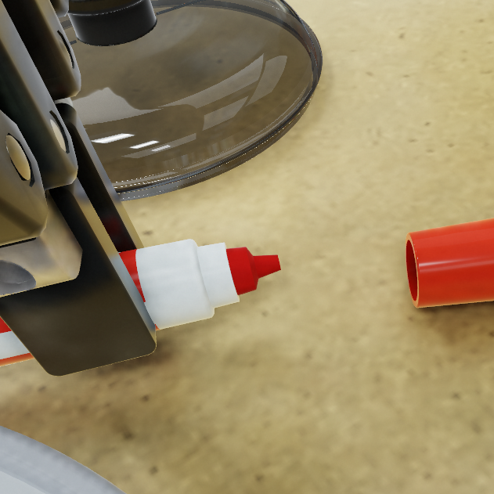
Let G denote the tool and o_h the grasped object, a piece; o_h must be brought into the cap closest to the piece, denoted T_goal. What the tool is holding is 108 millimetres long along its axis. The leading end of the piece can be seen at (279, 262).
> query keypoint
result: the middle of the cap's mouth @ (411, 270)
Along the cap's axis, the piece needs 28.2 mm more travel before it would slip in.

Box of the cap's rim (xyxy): [406, 240, 417, 301]
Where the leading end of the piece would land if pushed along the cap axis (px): (411, 244)
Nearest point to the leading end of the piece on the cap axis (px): (284, 287)
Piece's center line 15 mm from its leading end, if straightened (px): (207, 271)
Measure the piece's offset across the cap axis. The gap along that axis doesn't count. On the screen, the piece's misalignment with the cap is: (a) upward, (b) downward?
(a) upward
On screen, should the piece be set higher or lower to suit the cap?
lower
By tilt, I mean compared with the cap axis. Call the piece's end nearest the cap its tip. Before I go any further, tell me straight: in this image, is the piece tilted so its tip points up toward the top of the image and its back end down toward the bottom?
Yes
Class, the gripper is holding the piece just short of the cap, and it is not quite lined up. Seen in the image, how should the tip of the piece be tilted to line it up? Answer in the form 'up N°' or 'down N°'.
down 5°
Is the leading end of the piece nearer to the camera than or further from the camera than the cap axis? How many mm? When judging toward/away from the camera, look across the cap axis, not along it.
3.8 mm nearer
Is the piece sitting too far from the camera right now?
No
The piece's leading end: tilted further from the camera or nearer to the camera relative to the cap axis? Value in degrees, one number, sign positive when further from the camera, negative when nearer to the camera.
5
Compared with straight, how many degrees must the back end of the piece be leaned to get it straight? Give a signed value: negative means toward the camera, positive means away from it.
+5°
